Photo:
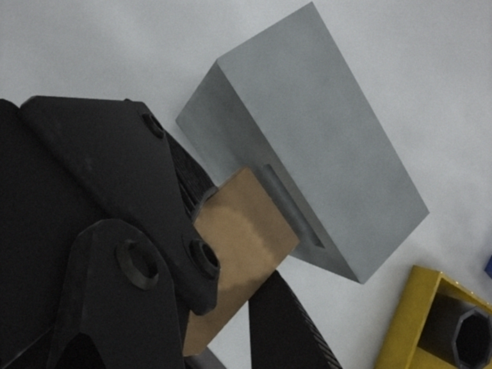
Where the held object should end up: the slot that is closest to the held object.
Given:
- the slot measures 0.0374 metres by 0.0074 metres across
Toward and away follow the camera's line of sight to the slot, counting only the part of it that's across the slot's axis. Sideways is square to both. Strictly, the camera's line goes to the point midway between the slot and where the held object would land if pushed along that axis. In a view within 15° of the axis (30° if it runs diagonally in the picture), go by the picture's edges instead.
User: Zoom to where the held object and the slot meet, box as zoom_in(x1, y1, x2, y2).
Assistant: zoom_in(180, 110, 350, 280)
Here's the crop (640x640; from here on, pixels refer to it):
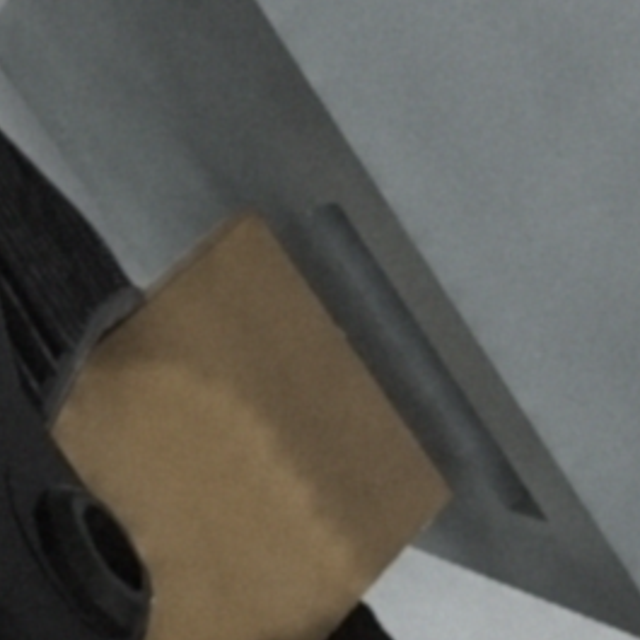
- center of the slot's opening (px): (427, 365)
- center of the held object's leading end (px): (343, 356)
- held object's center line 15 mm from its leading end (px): (241, 456)
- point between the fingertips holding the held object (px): (194, 481)
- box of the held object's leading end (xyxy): [227, 207, 456, 493]
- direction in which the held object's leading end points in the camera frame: [0.68, -0.61, 0.41]
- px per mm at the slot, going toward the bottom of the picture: 10.6
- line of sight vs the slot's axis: 69°
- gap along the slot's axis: 4 mm
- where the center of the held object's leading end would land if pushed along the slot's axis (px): (370, 333)
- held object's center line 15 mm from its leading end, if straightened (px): (230, 451)
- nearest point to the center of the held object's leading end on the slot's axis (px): (399, 389)
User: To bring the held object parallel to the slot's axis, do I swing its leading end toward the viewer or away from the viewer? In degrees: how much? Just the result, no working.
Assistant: 6° toward
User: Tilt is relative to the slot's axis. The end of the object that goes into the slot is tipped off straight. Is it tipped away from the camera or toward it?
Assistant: away
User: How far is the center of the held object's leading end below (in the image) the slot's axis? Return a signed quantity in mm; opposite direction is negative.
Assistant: -6
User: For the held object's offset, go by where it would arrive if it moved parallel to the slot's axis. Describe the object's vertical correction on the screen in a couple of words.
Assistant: Move it down
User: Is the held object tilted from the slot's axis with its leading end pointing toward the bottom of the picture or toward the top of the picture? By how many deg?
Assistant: 4° up
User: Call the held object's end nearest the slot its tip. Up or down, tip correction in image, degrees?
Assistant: Down 4°
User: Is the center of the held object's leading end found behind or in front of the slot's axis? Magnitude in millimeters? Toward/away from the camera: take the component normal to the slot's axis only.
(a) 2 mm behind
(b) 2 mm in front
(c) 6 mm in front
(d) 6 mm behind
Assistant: d
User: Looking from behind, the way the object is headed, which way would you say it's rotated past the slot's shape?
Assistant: Clockwise.
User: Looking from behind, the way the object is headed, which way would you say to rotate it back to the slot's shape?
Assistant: Counterclockwise.
